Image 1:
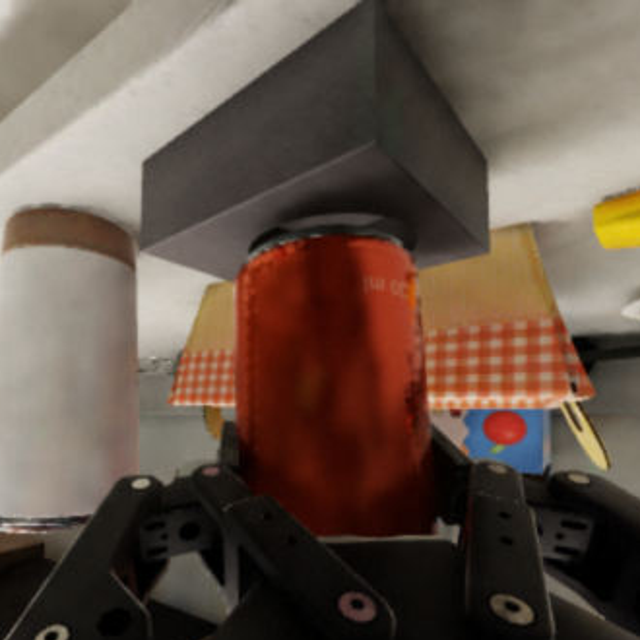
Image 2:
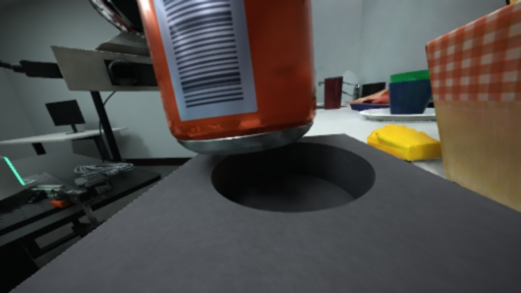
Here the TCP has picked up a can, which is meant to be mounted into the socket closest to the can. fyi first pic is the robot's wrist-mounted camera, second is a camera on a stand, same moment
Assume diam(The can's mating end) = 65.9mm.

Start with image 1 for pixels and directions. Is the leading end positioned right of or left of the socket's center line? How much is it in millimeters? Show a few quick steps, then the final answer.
Leading end at (320, 258), socket at (329, 251)
Gap along the axis ≈ 9.6 mm
Pushed straight in, it lands at (320, 234)
Its miss has a component of 9.3 px left
Scale that way ≈ 2.58 px/mm
Offset = 9.3 / 2.58 = 3.6 mm
=> 3.6 mm left
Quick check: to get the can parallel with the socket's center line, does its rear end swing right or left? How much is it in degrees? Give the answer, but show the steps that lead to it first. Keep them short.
Leading end at (320, 258)
50 mm back along its center line: (327, 390)
If it were straight, that would be at (320, 391)
The difference has a component of 6.2 px right
At about 2.81 px/mm, that's 6.2 / 2.81 = 2.2 mm
Its rear end leans asin(2.2 / 50) = 3° that way, so its leading end points left
=> 3° left
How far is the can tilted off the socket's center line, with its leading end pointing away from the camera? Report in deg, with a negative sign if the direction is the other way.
4
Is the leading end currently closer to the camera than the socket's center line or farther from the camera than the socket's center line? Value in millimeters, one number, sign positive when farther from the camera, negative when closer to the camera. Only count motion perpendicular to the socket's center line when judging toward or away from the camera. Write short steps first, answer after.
Image 1: leading end at (320, 258), socket at (329, 251)
Image 2: leading end at (249, 140), socket at (285, 161)
Let g be the gap along the axis, d the offset away from image 1's camera, and s the offset to the right in image 1
s ≈ -3.6 mm
In image 1 it looks 2.3 mm out along the axis: 0.93 g + 0.36 d = 2.3
In image 2 it looks -17.8 mm across the axis (right is positive): 0.88 d + 0.47 s = -17.8
Solving: g = 9.6 mm, d = -18.3 mm
=> -18.3
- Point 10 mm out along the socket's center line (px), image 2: (284, 140)
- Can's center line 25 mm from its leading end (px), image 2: (241, 88)
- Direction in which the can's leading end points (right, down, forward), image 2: [0.12, 0.97, 0.21]
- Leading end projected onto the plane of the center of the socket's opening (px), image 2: (251, 158)
